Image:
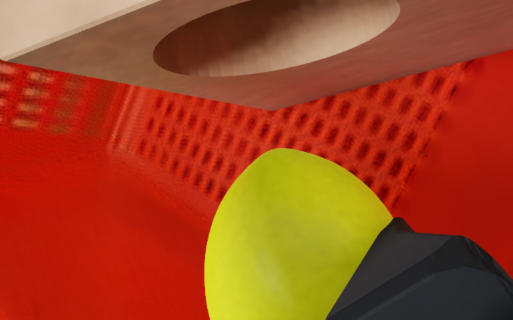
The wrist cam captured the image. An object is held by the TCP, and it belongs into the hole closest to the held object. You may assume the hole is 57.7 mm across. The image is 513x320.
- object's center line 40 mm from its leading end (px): (311, 293)
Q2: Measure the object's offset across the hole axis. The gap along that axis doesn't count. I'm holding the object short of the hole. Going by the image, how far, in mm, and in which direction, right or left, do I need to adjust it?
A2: 5.2 mm, right
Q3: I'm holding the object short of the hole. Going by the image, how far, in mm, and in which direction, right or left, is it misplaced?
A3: 5.2 mm, left
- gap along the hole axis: 24.7 mm
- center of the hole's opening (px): (275, 41)
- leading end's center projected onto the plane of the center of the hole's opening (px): (255, 53)
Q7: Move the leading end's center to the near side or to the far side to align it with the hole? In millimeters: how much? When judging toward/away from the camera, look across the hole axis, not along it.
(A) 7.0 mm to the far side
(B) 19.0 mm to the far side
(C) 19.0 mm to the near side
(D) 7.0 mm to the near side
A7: D
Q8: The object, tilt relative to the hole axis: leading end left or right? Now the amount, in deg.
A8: left, 4 degrees
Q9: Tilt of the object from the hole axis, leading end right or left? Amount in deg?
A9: left, 4 degrees
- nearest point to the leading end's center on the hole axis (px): (294, 143)
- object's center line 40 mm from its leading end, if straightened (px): (303, 312)
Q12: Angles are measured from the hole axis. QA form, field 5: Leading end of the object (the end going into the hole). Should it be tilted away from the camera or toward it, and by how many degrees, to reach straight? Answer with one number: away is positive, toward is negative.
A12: 17°
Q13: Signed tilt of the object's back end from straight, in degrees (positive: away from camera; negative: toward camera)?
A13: +17°
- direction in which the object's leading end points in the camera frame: [-0.26, -0.94, -0.21]
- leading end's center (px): (273, 149)
